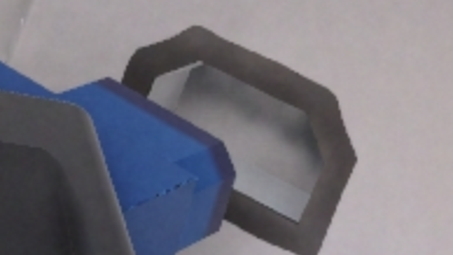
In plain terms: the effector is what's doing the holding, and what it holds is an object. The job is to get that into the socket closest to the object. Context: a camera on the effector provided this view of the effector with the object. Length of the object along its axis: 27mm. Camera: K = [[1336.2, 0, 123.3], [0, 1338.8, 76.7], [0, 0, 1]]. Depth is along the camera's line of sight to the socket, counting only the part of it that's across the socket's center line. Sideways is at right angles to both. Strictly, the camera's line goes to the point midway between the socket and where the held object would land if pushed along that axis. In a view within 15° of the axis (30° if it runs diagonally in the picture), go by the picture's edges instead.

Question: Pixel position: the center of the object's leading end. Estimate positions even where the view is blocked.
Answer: (154, 146)
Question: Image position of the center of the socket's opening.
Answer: (230, 133)
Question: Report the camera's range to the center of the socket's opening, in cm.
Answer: 12.7 cm
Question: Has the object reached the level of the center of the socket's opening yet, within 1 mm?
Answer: No
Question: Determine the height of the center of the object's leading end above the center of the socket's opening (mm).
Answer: 13.4
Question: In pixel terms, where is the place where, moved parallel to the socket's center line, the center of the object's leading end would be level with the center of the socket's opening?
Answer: (202, 127)
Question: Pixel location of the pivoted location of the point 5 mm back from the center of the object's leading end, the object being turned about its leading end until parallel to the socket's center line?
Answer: (133, 155)
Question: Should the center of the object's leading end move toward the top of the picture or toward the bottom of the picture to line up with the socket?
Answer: Down
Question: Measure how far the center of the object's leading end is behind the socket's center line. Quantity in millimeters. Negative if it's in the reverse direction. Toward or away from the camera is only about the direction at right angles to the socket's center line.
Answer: 2.4
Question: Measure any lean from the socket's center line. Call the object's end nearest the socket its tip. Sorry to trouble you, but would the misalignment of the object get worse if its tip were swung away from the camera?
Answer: No
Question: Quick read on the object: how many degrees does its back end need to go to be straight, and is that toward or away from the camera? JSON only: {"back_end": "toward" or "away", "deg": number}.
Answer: {"back_end": "toward", "deg": 19}
